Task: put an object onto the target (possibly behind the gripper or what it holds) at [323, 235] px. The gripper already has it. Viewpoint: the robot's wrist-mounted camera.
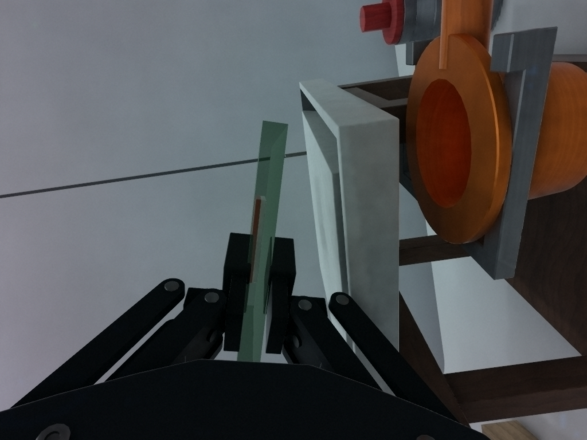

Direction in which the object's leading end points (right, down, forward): [0.99, 0.11, 0.12]
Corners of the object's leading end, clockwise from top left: [288, 123], [251, 439], [253, 305], [271, 147]
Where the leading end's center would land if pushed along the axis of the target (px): [328, 240]
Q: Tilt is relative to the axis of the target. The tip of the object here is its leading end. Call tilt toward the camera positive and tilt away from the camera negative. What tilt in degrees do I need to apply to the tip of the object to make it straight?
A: +9°
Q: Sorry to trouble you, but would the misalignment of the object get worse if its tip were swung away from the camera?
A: Yes
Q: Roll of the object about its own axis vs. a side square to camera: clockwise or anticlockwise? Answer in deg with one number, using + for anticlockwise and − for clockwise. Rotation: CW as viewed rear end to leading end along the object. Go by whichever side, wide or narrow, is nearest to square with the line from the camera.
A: -13
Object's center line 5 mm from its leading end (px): [252, 248]
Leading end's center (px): [264, 249]
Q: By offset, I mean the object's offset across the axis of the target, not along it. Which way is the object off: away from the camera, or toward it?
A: toward
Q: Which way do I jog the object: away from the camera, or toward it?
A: away
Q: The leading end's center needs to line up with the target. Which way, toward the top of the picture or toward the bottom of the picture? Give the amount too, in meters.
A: 0.0030 m up
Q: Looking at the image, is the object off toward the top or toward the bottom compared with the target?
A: It's off toward the bottom of the image.
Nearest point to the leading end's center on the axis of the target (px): [269, 242]
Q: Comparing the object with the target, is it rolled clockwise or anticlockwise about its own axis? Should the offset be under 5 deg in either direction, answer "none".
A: Anticlockwise
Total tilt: 16 deg
